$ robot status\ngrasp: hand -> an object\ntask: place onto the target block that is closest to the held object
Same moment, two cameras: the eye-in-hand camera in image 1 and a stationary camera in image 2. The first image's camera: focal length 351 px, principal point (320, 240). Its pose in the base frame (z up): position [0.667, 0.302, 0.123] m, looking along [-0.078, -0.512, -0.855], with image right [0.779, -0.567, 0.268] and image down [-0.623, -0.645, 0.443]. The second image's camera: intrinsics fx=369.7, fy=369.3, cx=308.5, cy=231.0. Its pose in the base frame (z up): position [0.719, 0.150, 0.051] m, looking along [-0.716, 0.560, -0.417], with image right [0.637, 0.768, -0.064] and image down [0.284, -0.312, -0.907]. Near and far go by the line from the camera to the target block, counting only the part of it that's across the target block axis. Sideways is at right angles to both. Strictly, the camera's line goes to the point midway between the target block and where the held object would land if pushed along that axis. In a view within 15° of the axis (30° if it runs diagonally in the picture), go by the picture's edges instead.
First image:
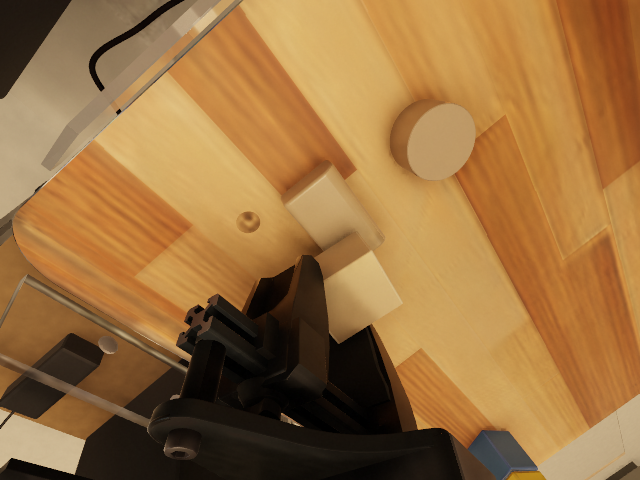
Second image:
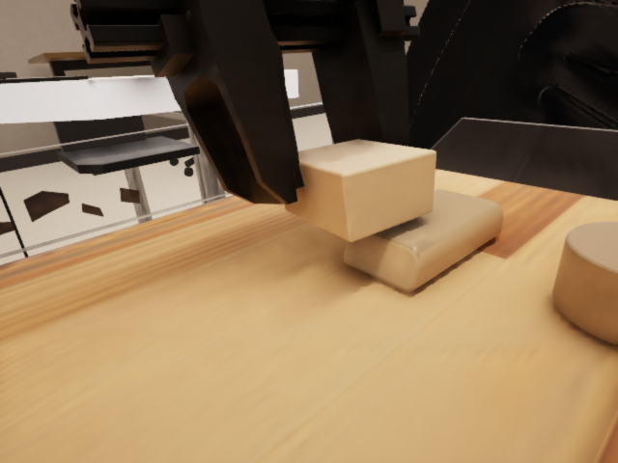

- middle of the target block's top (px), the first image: (338, 226)
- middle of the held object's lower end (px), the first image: (340, 275)
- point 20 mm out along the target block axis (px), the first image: (358, 251)
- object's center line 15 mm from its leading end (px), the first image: (352, 297)
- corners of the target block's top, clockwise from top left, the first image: (283, 206), (330, 167), (386, 243), (345, 275)
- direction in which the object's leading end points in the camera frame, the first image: [-0.25, -0.45, 0.86]
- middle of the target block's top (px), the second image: (429, 212)
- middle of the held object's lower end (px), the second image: (355, 211)
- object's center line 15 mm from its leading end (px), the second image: (354, 156)
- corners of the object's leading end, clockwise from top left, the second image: (284, 211), (358, 189), (433, 212), (350, 244)
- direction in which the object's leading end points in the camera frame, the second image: [0.07, 0.92, 0.40]
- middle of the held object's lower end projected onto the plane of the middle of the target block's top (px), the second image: (355, 219)
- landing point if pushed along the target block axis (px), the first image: (338, 272)
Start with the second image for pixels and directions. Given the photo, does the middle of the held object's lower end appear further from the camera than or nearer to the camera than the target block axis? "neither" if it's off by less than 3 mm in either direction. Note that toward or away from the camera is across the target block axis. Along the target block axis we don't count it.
nearer
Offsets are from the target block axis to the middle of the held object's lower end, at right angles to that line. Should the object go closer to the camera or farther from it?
Farther
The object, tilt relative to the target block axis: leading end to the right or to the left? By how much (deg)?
right, 1°
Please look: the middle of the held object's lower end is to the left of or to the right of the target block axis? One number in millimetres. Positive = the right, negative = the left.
-19.6
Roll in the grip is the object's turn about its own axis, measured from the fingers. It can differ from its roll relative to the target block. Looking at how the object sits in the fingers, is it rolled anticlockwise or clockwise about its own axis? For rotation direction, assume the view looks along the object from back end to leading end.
clockwise
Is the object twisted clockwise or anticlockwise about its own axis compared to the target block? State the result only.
clockwise
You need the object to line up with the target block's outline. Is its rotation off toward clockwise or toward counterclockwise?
It's off toward clockwise.
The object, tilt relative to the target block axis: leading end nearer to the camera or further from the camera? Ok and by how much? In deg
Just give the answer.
nearer, 1°
